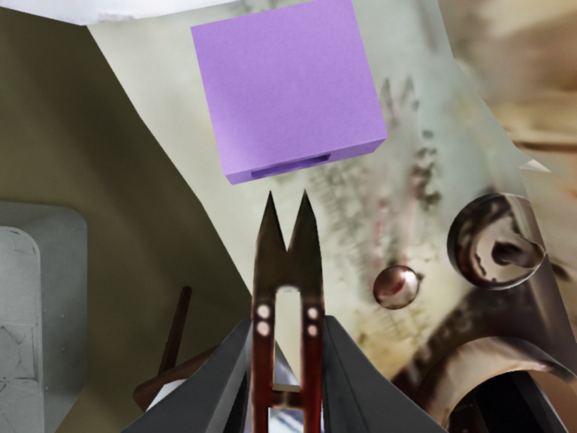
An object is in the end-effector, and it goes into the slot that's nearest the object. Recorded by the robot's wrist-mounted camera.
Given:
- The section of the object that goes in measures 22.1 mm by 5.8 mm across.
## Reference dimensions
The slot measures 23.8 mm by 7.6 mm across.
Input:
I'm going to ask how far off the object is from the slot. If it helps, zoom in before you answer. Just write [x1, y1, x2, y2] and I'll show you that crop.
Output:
[140, 70, 480, 410]
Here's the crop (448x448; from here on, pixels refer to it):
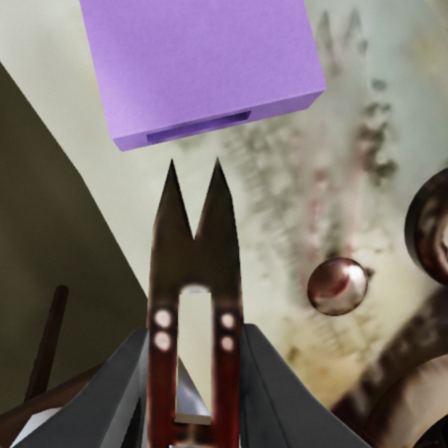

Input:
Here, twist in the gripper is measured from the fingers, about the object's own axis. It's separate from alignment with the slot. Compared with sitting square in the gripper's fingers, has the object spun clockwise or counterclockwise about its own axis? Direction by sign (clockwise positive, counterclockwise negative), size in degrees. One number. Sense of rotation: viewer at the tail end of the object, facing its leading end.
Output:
-2

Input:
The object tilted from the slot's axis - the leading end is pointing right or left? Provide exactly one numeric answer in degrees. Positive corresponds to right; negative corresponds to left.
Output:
14

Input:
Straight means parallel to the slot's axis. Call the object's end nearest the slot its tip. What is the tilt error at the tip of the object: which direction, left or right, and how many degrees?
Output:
Right, 14°

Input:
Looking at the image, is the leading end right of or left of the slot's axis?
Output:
left

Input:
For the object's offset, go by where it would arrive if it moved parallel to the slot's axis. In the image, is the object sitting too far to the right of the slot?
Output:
No

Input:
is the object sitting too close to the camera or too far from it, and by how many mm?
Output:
too far from the camera, 11.9 mm

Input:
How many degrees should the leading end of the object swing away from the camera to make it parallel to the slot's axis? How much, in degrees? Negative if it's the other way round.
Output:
-2

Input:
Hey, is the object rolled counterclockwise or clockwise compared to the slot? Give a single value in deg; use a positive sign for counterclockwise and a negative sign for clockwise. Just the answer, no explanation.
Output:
3

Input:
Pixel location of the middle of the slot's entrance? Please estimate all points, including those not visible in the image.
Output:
(198, 126)

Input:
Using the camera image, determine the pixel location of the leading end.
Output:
(195, 157)

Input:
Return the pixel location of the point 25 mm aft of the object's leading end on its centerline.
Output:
(194, 259)

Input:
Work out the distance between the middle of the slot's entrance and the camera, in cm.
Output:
10.4 cm

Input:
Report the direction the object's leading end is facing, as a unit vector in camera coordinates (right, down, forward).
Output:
[0.01, -0.99, 0.12]

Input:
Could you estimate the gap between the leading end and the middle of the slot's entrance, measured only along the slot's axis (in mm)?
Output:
4.7

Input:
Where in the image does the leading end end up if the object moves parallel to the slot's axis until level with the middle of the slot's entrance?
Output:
(191, 139)

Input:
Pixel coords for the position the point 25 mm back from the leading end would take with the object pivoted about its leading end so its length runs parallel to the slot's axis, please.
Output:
(219, 256)

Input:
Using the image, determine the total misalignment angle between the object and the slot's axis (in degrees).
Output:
14
